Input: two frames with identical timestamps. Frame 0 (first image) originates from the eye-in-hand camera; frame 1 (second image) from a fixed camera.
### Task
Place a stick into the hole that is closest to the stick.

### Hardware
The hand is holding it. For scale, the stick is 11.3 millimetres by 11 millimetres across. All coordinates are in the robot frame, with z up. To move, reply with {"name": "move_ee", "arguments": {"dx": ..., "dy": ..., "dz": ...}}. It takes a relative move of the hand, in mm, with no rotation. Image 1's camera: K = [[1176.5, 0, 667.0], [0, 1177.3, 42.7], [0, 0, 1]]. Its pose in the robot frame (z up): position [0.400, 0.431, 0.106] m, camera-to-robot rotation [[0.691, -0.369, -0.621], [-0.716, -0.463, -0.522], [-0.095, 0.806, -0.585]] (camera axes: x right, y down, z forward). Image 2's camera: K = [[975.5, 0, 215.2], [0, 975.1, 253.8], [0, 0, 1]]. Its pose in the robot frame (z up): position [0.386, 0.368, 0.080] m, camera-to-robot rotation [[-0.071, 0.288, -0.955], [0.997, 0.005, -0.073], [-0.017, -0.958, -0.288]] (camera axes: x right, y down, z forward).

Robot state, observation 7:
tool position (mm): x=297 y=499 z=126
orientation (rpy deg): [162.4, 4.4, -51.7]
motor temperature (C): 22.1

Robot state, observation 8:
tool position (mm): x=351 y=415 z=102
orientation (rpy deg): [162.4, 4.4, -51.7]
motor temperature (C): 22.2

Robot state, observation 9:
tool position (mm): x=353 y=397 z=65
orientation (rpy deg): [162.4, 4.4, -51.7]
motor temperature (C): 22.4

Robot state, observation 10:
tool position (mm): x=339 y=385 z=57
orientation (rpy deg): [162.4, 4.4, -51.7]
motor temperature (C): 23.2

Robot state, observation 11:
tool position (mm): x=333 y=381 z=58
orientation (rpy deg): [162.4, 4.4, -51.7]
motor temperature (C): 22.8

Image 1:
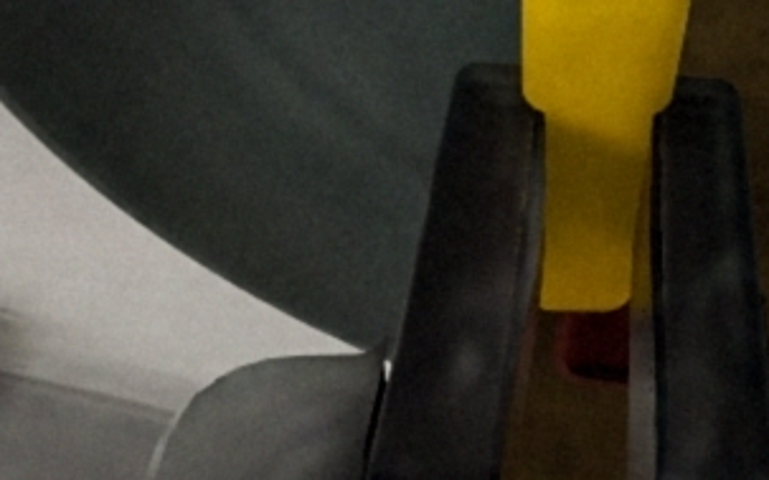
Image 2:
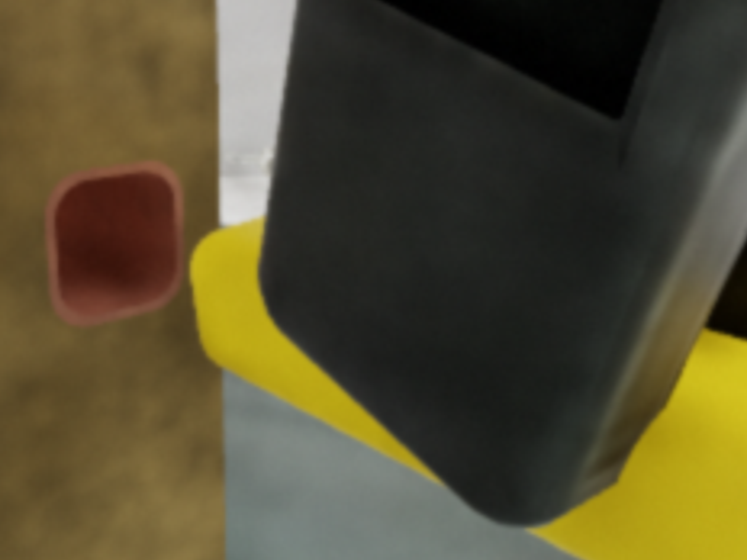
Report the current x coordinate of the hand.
333

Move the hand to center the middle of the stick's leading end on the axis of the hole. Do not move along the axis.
{"name": "move_ee", "arguments": {"dx": 3, "dy": -4, "dz": 2}}

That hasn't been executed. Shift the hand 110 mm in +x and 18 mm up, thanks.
{"name": "move_ee", "arguments": {"dx": 110, "dy": 0, "dz": 18}}

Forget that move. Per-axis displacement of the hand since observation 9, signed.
x=-20 y=-16 z=-7
